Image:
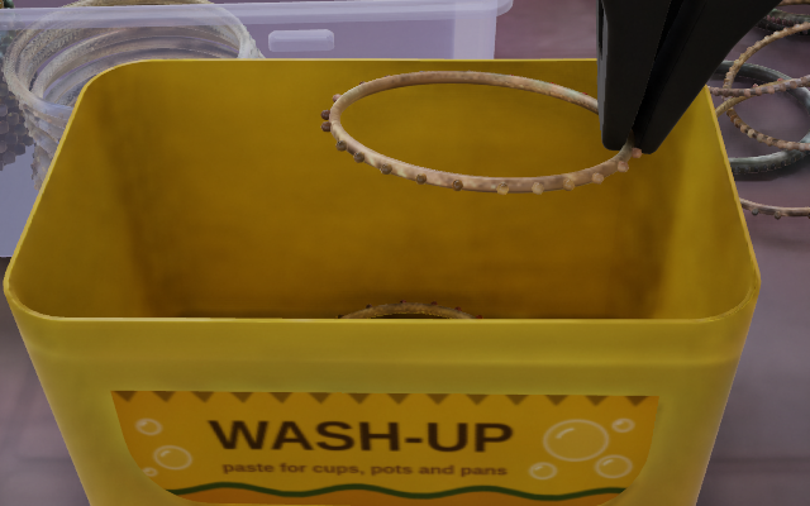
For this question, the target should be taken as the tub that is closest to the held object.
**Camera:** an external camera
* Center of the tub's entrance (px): [384, 175]
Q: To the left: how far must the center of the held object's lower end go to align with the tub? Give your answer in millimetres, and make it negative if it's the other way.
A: 17.8
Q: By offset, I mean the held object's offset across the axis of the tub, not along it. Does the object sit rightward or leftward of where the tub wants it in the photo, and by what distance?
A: Rightward, 17.8 mm
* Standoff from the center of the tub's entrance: 7.9 mm
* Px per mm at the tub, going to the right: 5.4
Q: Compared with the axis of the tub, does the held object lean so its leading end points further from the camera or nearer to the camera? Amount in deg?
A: 13° nearer
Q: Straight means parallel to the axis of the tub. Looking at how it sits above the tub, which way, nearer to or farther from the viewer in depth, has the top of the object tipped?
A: Away from the viewer
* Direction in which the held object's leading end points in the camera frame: [-0.06, 0.89, 0.45]
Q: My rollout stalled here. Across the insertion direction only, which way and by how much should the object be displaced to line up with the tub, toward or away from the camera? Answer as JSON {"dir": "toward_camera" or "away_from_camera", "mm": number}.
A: {"dir": "toward_camera", "mm": 1.5}
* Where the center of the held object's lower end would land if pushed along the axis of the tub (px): [480, 168]
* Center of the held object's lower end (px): [480, 132]
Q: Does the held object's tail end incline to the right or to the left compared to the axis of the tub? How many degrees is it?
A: 5° right
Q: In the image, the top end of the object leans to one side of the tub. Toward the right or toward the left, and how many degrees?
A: Toward the right, 5°
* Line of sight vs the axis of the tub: 54°
